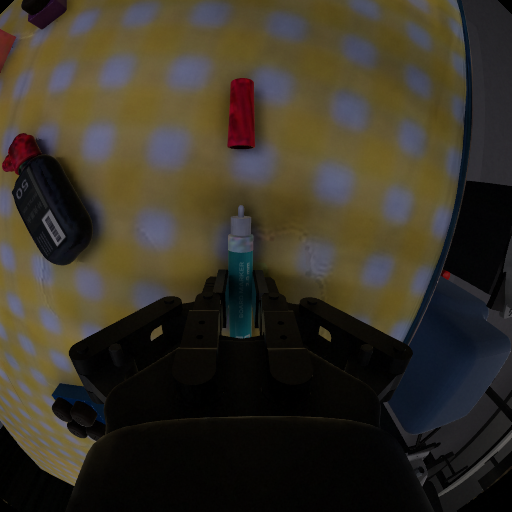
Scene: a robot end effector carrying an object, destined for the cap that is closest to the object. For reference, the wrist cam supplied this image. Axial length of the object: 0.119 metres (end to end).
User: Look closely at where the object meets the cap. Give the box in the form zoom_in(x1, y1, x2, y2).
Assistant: zoom_in(160, 100, 340, 280)
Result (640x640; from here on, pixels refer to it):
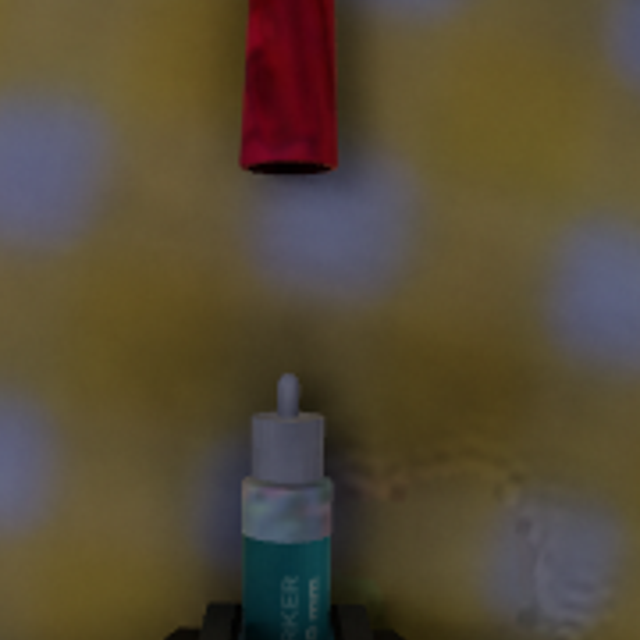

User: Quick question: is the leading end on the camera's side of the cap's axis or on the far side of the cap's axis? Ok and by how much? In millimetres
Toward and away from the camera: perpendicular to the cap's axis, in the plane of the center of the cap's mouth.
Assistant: Hard to tell from this view: probably between 14.0 mm to the camera's side and 4.0 mm to the far side. A closer look or another angle would help.

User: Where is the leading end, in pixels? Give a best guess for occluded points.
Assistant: (288, 373)

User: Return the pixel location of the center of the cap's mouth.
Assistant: (288, 167)

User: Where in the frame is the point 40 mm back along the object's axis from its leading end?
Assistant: (286, 599)

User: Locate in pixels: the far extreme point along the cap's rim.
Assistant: (288, 173)

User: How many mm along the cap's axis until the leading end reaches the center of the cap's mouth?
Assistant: 34.8 mm

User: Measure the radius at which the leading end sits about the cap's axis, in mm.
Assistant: 0.4 mm
